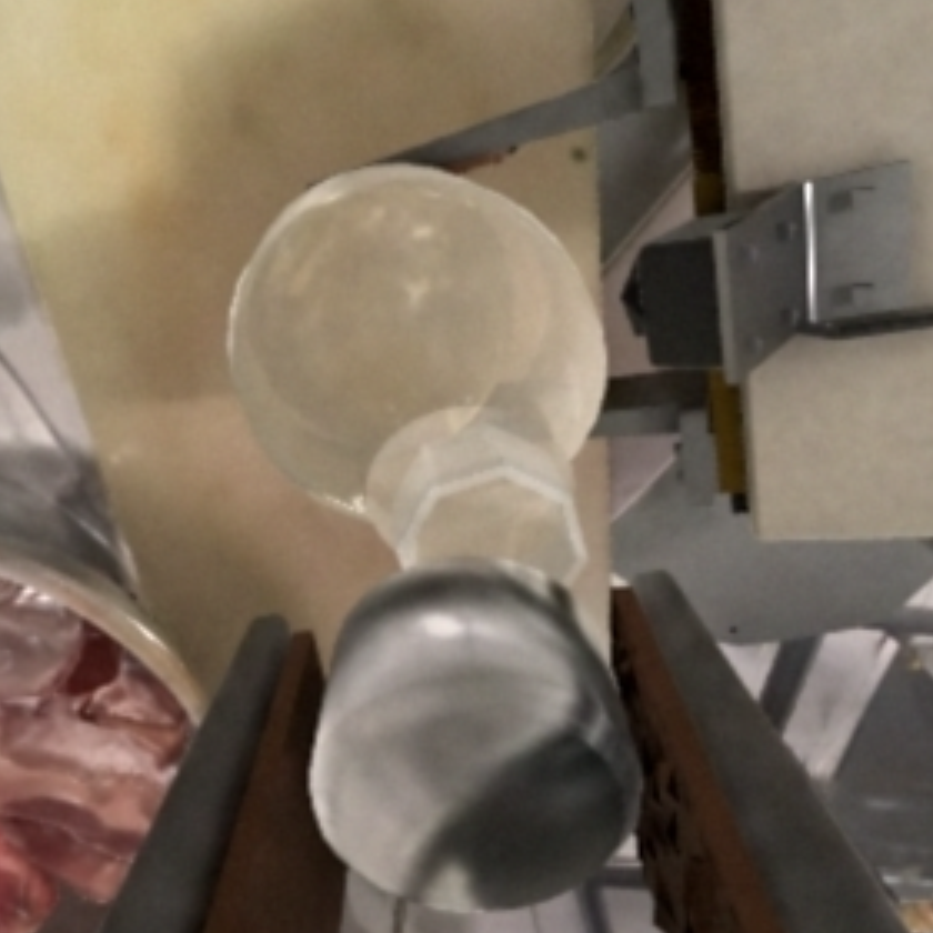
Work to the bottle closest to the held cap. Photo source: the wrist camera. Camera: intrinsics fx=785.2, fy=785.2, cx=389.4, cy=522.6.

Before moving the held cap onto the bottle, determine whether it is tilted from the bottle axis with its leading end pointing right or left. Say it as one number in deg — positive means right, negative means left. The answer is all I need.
6
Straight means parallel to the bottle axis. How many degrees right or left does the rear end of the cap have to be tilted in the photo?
6° right.
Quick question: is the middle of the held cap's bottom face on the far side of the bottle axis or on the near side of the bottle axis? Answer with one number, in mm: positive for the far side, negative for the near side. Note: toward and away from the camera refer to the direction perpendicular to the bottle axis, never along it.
3
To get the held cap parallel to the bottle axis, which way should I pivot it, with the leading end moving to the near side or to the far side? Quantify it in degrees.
far side, 3°
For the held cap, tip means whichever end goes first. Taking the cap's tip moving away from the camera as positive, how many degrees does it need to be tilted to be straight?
3°
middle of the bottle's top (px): (493, 555)
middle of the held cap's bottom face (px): (467, 671)
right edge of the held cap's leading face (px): (605, 647)
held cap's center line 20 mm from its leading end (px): (475, 820)
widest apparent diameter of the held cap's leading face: 274 px
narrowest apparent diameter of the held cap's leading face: 213 px
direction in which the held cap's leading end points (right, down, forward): [0.05, -0.49, 0.87]
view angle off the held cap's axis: 40°
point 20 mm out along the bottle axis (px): (522, 643)
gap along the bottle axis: 18 mm
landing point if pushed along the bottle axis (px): (451, 590)
